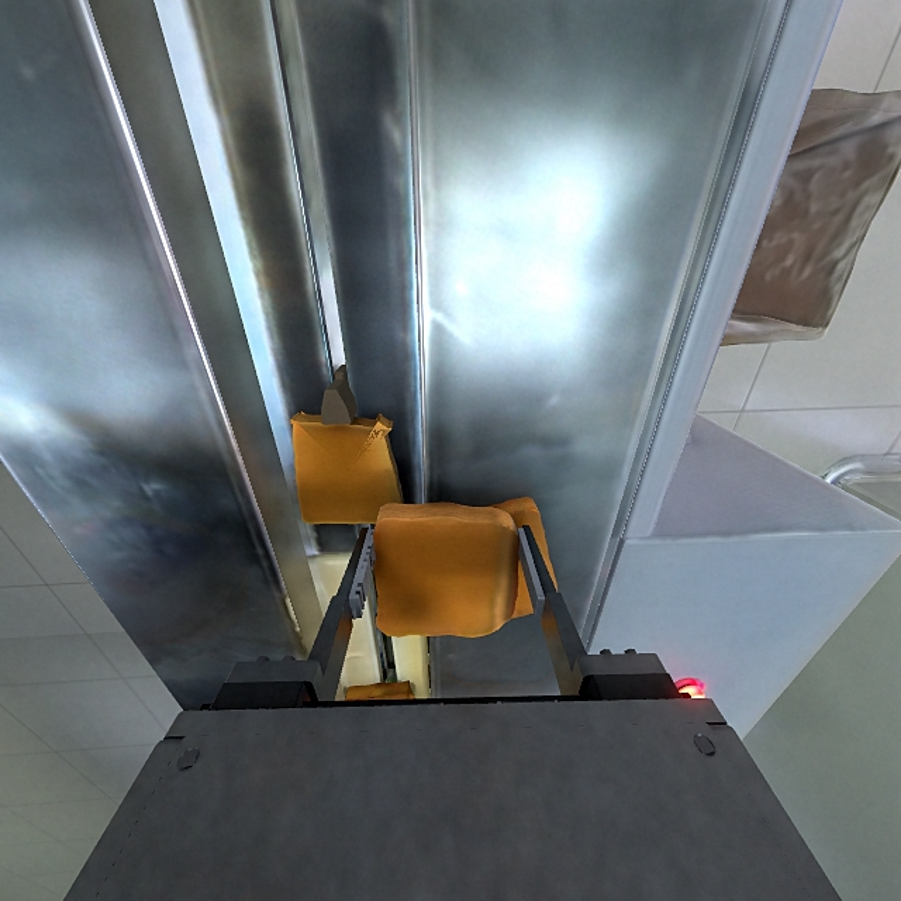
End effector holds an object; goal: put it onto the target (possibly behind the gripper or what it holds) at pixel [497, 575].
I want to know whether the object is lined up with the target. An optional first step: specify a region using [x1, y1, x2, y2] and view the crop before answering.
[170, 350, 580, 760]
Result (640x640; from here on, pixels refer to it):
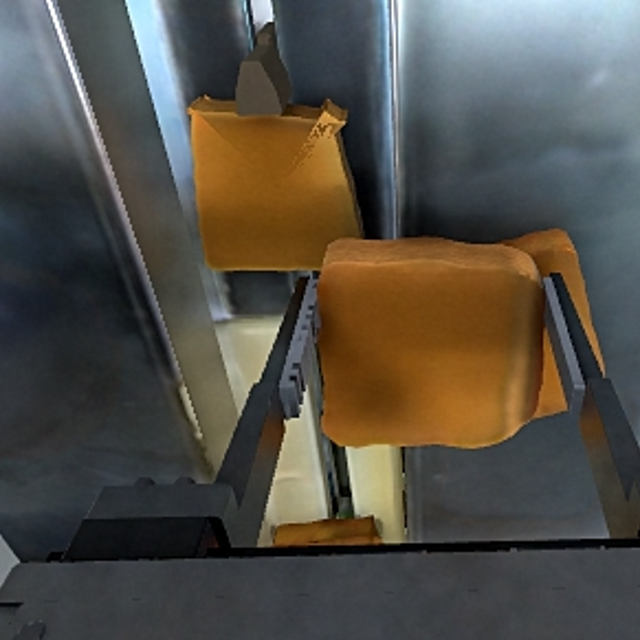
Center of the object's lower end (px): (431, 336)
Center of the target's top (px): (510, 351)
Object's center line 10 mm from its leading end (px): (431, 358)
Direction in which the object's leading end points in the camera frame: [-0.02, -0.48, 0.88]
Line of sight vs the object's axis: 47.4 deg
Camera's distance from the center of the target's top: 22.7 cm
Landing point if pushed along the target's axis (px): (430, 326)

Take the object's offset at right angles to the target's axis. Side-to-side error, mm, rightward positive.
-29 mm

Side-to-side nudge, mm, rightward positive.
29 mm

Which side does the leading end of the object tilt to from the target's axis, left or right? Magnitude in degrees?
Right, 1.8 deg

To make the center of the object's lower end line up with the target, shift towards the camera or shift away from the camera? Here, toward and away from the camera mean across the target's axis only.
Away

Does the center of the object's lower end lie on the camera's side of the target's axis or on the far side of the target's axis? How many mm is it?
Camera's side, 19 mm
